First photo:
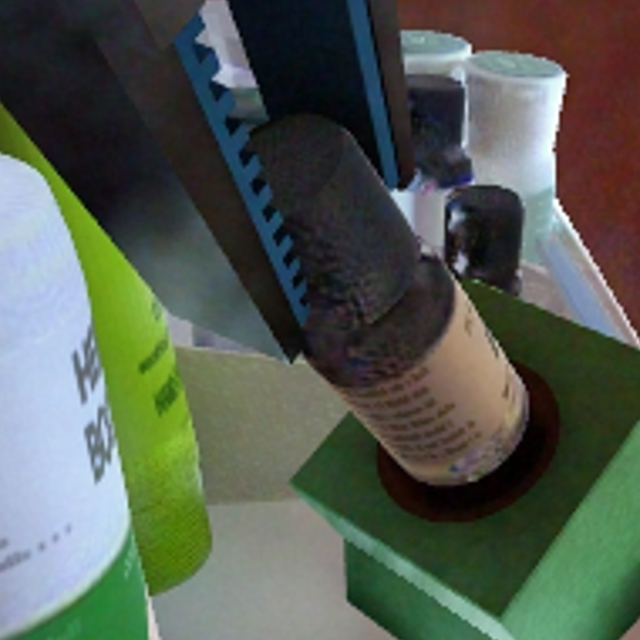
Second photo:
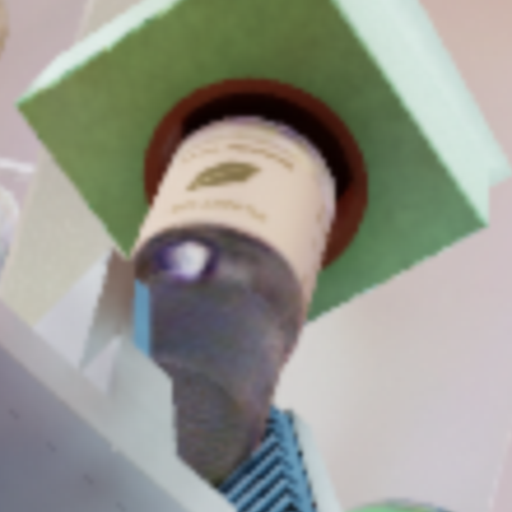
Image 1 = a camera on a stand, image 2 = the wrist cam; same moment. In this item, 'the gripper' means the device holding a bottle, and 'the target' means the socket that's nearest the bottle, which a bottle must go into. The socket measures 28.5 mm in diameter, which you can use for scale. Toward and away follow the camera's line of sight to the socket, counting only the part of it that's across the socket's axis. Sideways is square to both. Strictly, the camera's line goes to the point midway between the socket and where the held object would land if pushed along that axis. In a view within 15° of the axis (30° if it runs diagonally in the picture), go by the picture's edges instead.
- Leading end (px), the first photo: [463, 425]
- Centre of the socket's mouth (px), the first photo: [466, 435]
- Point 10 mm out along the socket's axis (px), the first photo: [446, 403]
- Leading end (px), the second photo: [251, 190]
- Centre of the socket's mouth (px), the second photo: [254, 185]
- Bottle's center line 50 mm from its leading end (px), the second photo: [180, 391]
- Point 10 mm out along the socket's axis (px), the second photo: [243, 213]
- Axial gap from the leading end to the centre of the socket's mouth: 3.1 mm
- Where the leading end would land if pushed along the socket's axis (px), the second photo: [255, 182]
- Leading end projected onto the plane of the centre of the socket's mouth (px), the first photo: [469, 434]
